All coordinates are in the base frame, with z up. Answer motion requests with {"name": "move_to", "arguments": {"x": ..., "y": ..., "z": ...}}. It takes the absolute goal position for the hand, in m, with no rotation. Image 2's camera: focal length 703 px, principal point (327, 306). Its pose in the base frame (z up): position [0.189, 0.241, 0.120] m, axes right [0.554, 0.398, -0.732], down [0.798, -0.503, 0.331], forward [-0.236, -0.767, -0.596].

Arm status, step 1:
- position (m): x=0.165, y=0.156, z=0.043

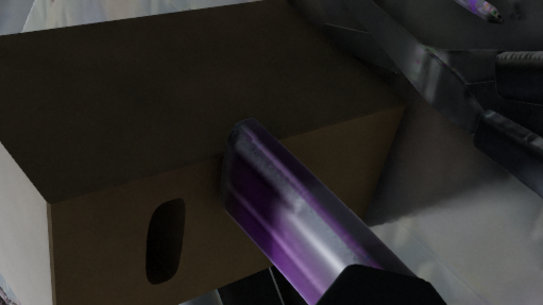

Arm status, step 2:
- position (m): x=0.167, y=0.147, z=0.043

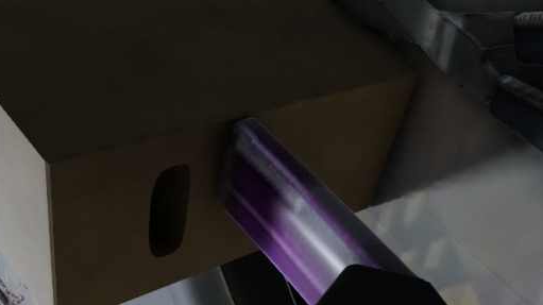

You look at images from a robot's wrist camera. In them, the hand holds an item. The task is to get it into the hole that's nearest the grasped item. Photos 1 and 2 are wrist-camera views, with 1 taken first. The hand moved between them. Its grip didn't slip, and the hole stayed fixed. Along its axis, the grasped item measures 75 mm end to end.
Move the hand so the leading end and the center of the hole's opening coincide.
{"name": "move_to", "arguments": {"x": 0.168, "y": 0.137, "z": 0.057}}
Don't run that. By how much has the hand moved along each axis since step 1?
x=0.002, y=-0.009, z=0.000
